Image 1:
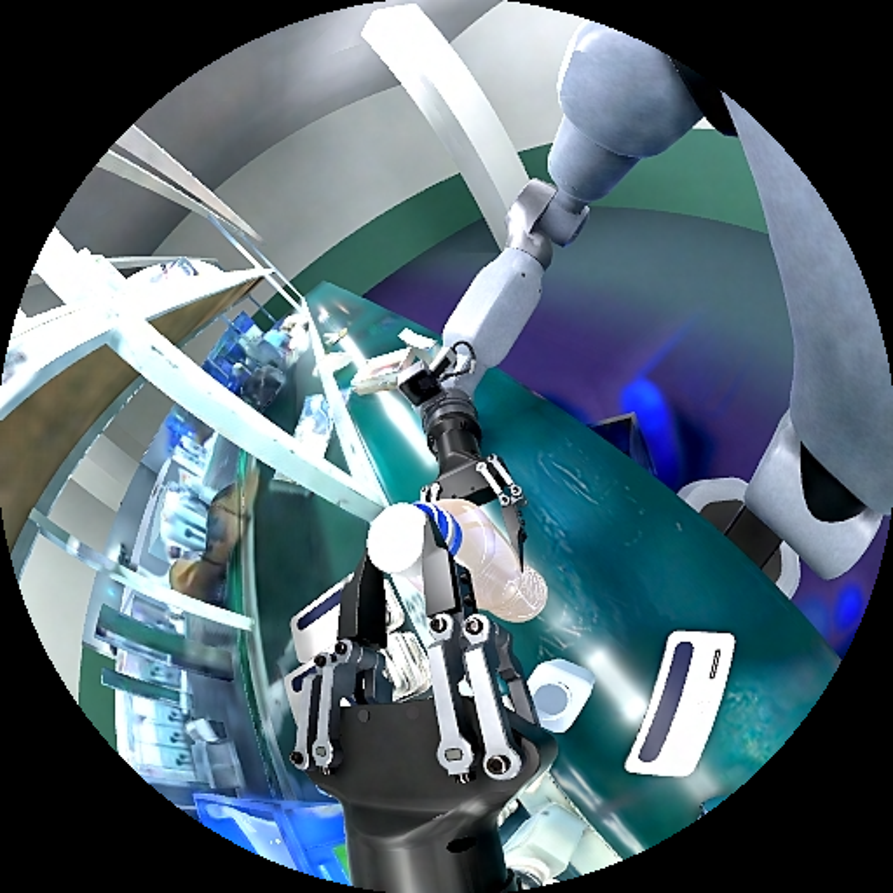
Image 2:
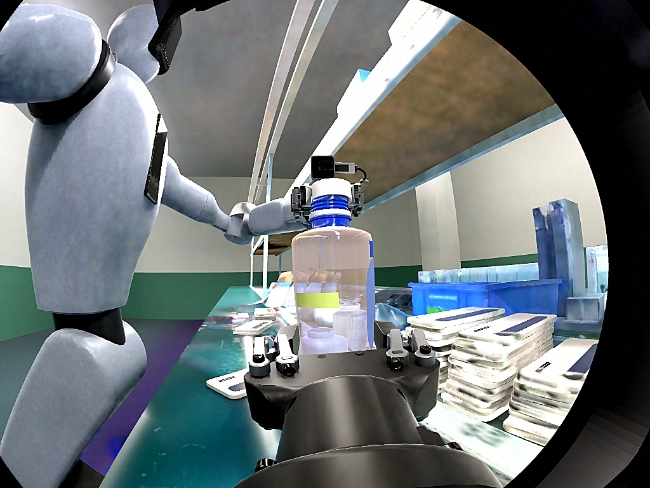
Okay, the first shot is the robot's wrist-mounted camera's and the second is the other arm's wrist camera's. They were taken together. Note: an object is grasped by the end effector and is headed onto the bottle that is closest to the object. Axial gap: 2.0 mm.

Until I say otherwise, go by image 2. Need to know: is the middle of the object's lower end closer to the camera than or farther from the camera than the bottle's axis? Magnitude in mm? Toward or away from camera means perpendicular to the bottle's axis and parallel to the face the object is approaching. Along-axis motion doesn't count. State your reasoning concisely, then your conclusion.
Image 2: leading end at [331, 201], bottle at [329, 200]
Image 1: leading end at [411, 544], bottle at [414, 525]
Let g be the gap along the axis, d the offset away from image 2's camera, and s the offset to the right in image 2
s ≈ 2.1 mm
In image 2 it looks -1.3 mm out along the axis: 0.96 g - 0.27 d = -1.3
In image 1 it looks 9.6 mm across the axis (down is positive): 0.66 d + 0.75 s = 9.6
Solving: g = 2.1 mm, d = 12.2 mm
So: farther, 12.2 mm
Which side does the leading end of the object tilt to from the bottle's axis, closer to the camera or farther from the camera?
closer
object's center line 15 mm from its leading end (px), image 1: [394, 536]
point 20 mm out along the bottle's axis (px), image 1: [393, 510]
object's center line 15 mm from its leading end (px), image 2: [330, 186]
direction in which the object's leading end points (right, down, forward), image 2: [0.04, 0.98, -0.18]
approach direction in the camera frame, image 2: [0.04, 0.99, -0.11]
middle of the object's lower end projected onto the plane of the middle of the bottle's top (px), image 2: [331, 203]
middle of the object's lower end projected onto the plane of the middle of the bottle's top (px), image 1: [413, 545]
